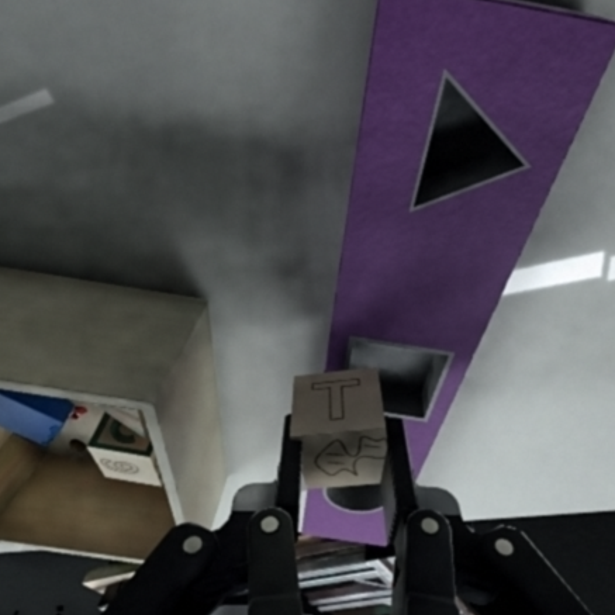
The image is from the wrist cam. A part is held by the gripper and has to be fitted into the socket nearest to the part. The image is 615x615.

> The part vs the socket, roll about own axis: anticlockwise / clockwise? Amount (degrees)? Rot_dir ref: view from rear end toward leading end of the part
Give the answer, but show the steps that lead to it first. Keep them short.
Across its leading end, its midline runs from [301, 404] to [380, 396]
Matched to the socket, that would run from [300, 396] to [379, 403]
So it's rolled about 15° anticlockwise
=> anticlockwise, 15 deg
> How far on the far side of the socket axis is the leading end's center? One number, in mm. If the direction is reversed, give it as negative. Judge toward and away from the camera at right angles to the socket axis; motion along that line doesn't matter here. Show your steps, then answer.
Leading end at [340, 400], socket at [391, 382]
Gap along the axis ≈ 10.9 mm
Pushed straight in, it lands at [342, 381]
Its miss has a component of 1.4 px further from the camera
Scale that way ≈ 1.91 px/mm
Offset = 1.4 / 1.91 = 0.7 mm
=> 0.7
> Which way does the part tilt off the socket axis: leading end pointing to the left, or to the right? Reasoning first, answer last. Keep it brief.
Leading end at [340, 400]
20 mm back along its center line: [341, 440]
If it were straight, that would be at [335, 440]
The difference has a component of 5.6 px to the right
At about 2.88 px/mm, that's 5.6 / 2.88 = 1.9 mm
Its rear end leans asin(1.9 / 20) = 5° that way, so its leading end points to the left
=> left
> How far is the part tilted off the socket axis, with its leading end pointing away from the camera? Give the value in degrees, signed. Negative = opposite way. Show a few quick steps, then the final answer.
If it were straight, the part would be seen about 44° from end-on
It's seen about 44° from end-on
Its rear end leans 44 - 44 = 0°
=> 0
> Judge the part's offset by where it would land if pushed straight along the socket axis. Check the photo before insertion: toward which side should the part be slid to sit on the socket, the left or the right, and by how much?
The right, 19.1 mm
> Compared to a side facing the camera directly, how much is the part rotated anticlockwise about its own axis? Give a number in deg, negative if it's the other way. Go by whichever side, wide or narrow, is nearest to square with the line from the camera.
6
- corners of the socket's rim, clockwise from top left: [353, 340], [449, 355], [423, 418], [341, 405]
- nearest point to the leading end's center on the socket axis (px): [391, 401]
